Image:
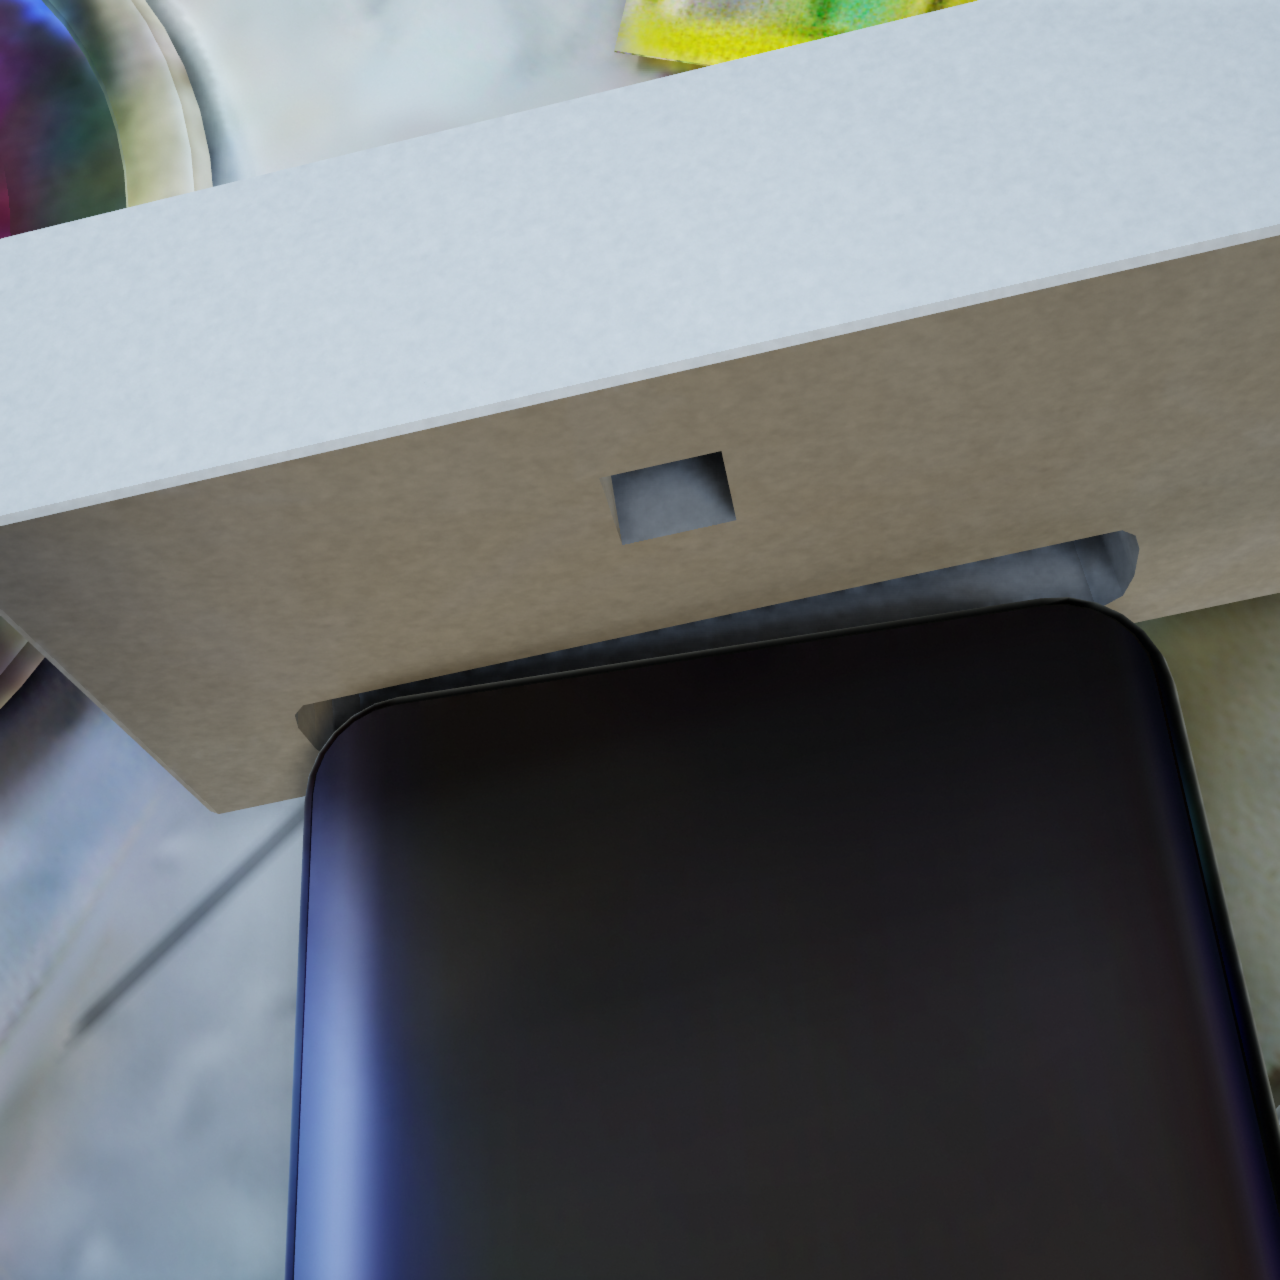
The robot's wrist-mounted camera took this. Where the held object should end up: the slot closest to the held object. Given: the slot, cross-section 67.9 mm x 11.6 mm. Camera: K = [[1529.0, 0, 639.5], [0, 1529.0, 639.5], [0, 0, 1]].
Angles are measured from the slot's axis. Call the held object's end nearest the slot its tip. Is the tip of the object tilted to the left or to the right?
The tip is tilted to the right.

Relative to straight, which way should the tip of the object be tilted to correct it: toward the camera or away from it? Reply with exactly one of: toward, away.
away

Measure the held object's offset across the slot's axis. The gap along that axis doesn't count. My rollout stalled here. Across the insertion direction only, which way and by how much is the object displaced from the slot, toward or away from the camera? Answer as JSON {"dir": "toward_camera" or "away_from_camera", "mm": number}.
{"dir": "toward_camera", "mm": 4}

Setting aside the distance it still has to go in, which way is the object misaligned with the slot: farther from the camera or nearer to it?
Nearer

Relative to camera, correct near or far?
Far

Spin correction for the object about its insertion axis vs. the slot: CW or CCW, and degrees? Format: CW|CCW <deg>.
CW 3.4
